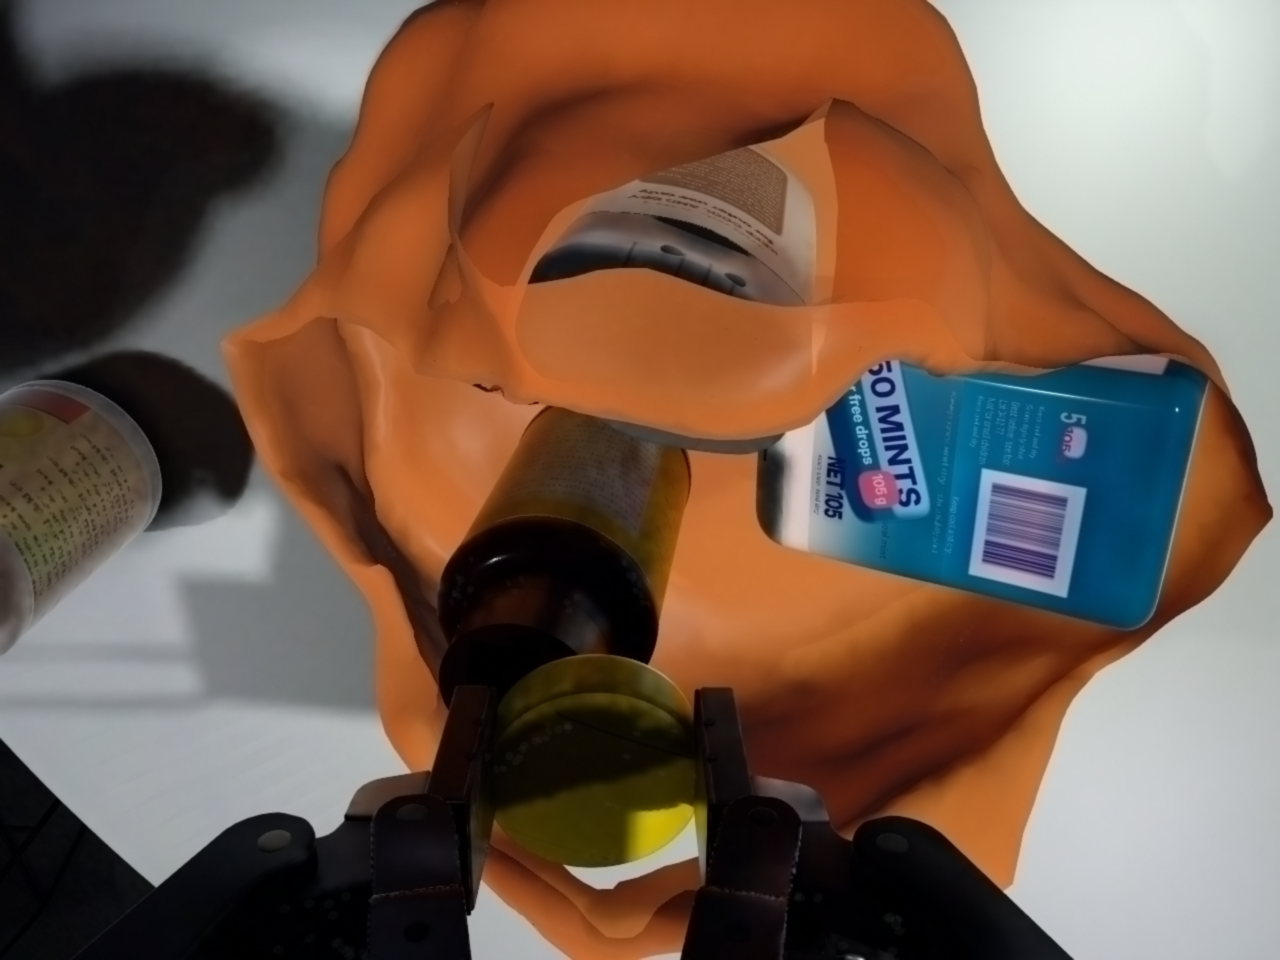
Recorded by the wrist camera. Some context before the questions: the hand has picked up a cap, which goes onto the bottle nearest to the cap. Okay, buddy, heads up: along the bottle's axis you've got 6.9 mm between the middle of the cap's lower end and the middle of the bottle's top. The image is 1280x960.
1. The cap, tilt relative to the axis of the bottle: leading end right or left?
Left
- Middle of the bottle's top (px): (517, 691)
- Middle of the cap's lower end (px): (593, 737)
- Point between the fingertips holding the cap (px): (596, 730)
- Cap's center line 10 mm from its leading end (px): (594, 773)
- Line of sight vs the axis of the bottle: 40.9°
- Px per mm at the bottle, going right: 5.0
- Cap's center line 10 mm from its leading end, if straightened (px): (584, 773)
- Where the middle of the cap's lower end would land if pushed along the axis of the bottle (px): (600, 714)
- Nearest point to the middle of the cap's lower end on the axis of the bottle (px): (508, 713)
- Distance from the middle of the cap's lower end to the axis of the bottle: 17 mm
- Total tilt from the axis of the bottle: 11.1°
